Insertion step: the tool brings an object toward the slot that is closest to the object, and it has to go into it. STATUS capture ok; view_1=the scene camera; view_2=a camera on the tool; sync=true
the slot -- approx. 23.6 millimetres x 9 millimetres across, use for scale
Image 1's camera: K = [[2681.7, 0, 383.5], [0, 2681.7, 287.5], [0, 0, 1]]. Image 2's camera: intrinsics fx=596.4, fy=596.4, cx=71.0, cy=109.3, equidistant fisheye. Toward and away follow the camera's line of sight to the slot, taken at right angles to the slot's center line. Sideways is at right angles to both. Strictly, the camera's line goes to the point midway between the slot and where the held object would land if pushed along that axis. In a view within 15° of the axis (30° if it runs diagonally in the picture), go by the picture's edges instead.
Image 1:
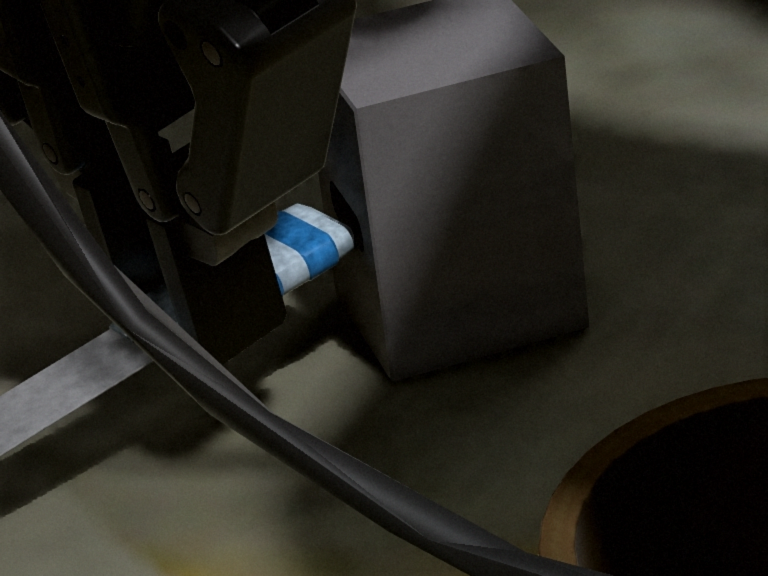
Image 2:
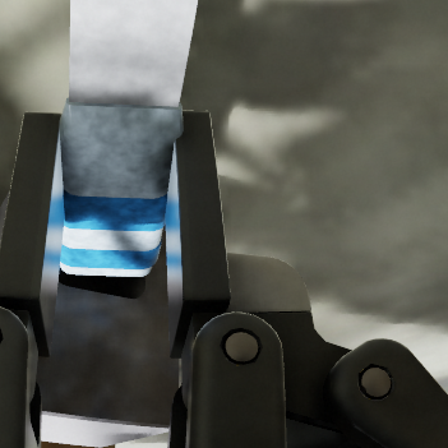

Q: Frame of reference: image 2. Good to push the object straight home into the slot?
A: No. Swing the object's rear end 19° down in the image and 8° away from the camera, pivoting on its leading end. Then push it straight in.
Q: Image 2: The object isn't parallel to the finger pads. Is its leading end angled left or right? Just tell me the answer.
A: Left
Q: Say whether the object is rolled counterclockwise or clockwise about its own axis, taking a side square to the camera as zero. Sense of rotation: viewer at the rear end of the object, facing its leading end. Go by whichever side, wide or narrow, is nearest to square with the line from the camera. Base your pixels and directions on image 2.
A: Counterclockwise
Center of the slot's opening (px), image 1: [346, 216]
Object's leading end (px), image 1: [330, 222]
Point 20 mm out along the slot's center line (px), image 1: [258, 239]
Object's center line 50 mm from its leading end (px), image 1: [145, 336]
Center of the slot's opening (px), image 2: [100, 275]
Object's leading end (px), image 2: [105, 268]
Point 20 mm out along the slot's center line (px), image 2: [137, 242]
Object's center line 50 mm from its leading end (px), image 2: [122, 116]
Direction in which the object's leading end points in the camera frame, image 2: [-0.01, 0.71, 0.71]
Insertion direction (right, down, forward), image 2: [-0.35, 0.57, 0.75]
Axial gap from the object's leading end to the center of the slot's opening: 3.7 mm
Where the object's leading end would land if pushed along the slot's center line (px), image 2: [99, 273]
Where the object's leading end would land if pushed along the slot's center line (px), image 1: [347, 218]
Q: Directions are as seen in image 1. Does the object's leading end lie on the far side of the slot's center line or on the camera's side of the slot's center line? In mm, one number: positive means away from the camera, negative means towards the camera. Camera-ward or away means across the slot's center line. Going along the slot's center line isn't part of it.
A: -0.2
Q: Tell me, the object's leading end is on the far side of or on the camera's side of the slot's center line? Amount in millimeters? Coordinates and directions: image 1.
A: Camera's side, 0.2 mm
